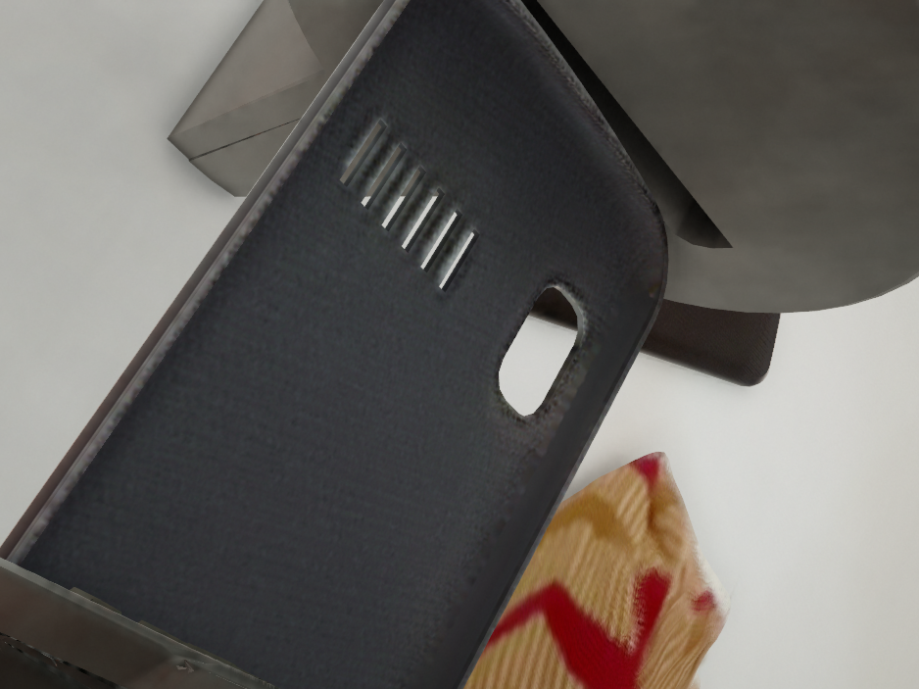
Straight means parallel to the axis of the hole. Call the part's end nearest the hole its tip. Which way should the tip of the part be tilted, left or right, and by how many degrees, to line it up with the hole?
Left, 2 degrees
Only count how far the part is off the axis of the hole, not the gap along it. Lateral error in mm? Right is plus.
-1.6 mm
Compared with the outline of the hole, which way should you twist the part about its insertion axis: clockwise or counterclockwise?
Twist it counterclockwise.
